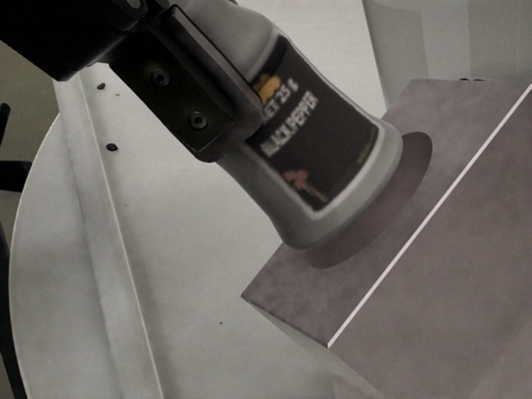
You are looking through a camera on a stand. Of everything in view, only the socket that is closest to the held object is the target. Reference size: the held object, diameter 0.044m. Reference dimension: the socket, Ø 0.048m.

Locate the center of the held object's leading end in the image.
[343, 189]
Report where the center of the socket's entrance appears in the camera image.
[367, 199]
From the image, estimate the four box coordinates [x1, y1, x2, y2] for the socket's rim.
[306, 132, 432, 268]
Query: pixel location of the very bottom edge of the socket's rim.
[309, 264]
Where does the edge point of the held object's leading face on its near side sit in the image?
[368, 211]
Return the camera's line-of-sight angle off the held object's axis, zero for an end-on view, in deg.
67°
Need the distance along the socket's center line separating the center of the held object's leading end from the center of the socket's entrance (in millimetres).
6 mm
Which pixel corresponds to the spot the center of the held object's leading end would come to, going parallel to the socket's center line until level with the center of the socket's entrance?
[357, 201]
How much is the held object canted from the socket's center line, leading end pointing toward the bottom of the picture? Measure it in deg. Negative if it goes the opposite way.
+2
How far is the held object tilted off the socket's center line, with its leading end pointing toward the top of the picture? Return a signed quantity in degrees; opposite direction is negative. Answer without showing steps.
-2
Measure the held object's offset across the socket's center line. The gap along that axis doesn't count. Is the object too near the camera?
No
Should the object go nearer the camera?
Yes
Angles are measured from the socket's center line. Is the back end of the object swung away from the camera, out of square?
No
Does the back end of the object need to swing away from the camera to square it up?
Yes
